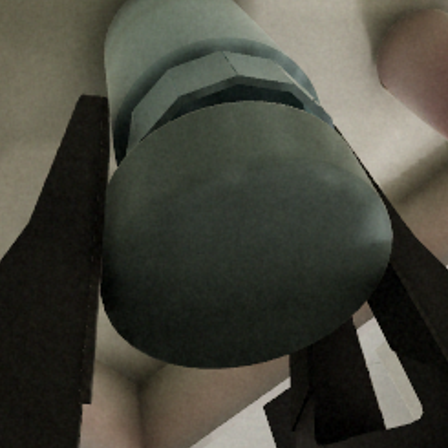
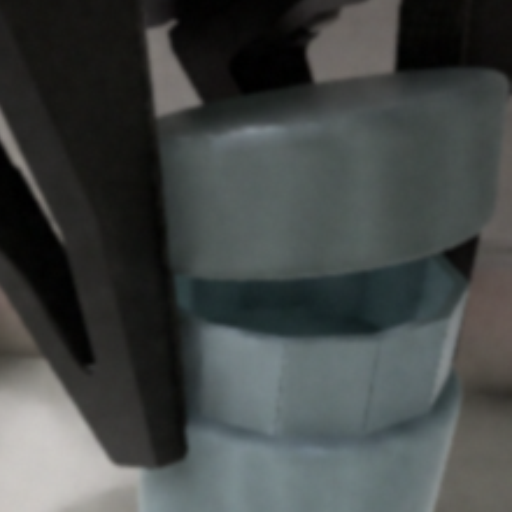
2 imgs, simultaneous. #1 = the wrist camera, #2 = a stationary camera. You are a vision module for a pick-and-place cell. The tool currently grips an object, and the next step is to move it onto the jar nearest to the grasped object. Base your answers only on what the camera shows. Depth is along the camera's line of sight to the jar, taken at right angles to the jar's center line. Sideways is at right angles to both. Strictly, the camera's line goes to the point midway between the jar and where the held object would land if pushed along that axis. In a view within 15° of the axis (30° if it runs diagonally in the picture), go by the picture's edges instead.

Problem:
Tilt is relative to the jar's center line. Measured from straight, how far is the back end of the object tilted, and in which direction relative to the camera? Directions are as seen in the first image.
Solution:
7°, away from the camera
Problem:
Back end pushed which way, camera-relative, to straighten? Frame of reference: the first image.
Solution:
Toward the camera.
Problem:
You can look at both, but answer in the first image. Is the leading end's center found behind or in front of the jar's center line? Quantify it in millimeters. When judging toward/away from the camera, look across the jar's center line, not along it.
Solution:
Behind, 2.1 mm
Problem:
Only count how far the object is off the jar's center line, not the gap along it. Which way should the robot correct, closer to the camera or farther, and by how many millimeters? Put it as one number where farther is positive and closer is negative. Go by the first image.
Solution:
-2.1 mm
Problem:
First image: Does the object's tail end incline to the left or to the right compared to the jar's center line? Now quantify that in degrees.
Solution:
Left, 5°
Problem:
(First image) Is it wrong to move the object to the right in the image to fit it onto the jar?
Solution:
No
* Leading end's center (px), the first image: (236, 209)
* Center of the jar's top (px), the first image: (242, 178)
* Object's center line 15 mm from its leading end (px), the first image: (256, 278)
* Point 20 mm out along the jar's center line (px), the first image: (276, 247)
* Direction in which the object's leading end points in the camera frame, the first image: [-0.29, -0.60, 0.75]
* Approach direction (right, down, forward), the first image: [-0.33, -0.48, 0.81]
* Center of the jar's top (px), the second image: (298, 277)
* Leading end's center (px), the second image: (292, 232)
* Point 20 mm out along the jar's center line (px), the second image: (316, 117)
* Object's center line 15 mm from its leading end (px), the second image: (291, 111)
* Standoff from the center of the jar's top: 4.8 mm
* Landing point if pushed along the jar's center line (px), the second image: (288, 266)
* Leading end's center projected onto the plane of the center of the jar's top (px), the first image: (230, 195)
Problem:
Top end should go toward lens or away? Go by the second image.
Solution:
toward
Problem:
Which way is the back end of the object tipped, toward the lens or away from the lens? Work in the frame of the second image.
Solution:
Away from the lens
